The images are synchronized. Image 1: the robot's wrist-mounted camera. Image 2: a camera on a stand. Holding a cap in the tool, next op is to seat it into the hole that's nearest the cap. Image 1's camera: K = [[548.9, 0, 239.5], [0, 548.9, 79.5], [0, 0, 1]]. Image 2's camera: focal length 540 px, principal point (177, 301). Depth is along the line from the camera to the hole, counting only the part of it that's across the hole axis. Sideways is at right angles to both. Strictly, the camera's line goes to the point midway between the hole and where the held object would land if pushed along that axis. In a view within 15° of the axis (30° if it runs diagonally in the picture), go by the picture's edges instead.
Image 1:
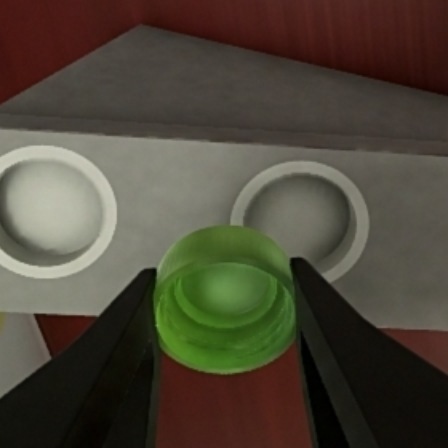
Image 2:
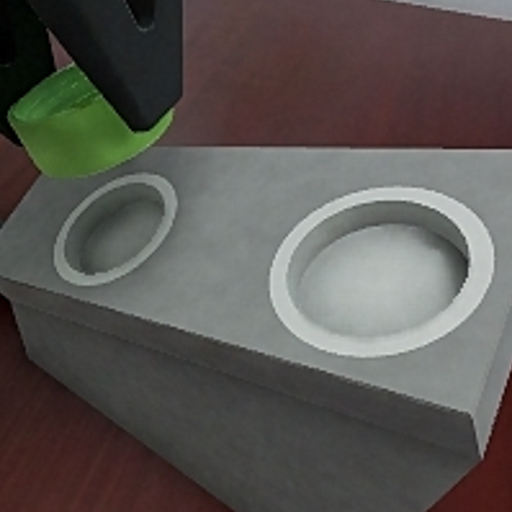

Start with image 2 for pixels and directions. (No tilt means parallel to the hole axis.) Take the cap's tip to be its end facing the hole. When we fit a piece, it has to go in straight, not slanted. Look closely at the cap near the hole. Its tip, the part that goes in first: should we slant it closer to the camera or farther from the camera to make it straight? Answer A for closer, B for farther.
B
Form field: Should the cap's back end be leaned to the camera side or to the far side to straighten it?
The back end should be leaned 6.5° to the camera side.
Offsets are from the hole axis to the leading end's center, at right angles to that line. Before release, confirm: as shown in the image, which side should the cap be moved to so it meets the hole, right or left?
Left
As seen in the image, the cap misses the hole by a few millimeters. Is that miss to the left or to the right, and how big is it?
To the right, 11.7 mm
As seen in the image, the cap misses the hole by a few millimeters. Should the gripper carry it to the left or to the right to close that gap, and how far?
To the left, 11.7 mm
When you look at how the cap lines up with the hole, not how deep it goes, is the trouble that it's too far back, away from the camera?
No
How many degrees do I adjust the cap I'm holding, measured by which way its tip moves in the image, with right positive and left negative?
10.9°
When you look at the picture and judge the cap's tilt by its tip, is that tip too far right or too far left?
The tip is too far left.
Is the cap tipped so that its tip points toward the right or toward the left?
Its tip points toward the left.
